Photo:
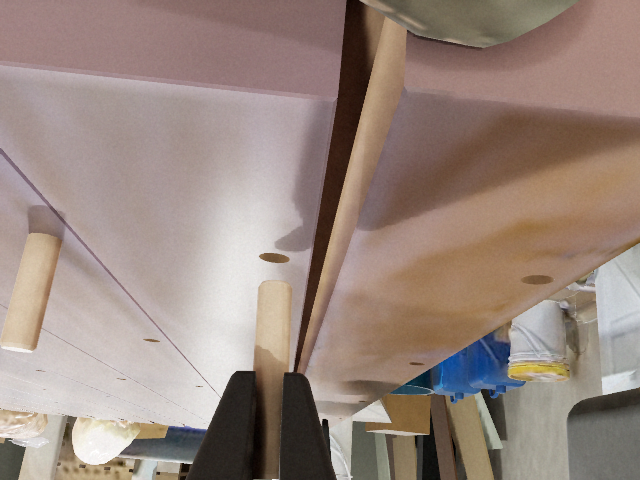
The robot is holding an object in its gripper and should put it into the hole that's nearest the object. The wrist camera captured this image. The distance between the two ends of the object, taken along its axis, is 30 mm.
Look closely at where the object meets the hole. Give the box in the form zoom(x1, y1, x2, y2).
zoom(130, 180, 410, 460)
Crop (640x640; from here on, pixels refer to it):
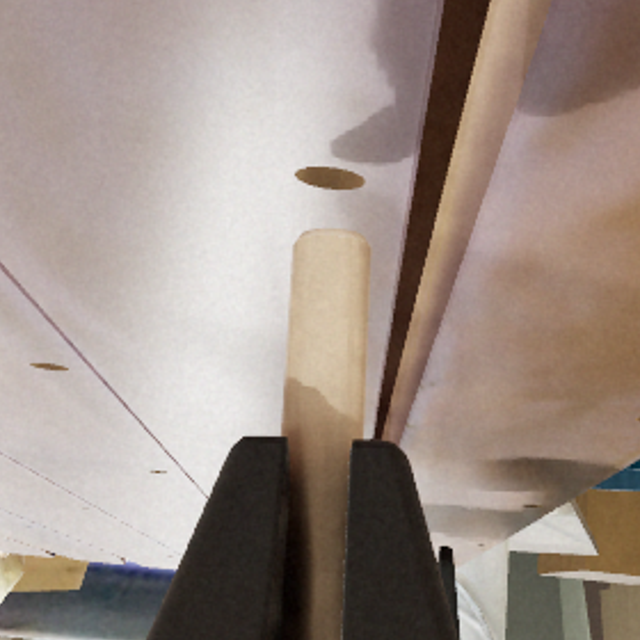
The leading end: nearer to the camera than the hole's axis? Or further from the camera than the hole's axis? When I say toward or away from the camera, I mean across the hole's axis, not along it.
nearer
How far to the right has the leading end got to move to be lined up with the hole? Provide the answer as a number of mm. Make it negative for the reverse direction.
-0.7
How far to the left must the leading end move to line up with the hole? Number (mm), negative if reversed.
0.7
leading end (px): (332, 237)
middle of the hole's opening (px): (330, 178)
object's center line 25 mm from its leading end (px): (314, 602)
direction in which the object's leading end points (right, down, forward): [0.02, -0.93, 0.36]
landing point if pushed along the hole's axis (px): (340, 167)
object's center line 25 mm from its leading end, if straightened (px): (290, 601)
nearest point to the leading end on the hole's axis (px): (321, 247)
